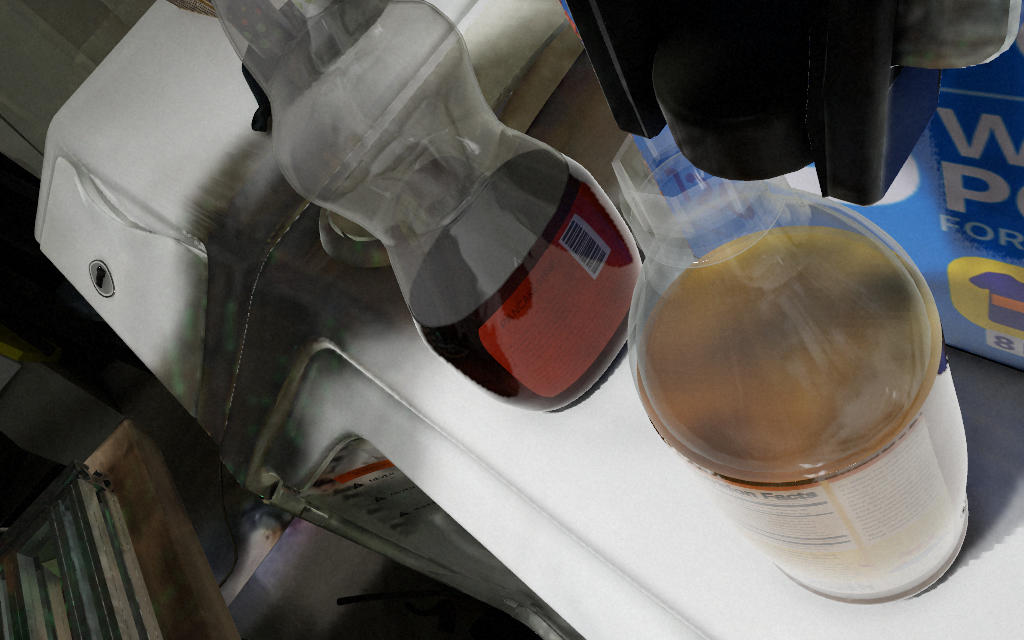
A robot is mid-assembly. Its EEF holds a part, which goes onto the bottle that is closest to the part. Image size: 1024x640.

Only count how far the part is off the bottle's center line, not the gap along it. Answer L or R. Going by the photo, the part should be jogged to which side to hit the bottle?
L
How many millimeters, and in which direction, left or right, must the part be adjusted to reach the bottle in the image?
15 mm, left
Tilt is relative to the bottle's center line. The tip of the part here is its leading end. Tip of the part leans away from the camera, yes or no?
Yes
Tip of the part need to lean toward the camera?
Yes
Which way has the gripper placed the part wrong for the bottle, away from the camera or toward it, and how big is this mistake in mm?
Toward the camera, 3 mm.
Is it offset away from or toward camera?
Toward
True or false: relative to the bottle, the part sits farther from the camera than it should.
False
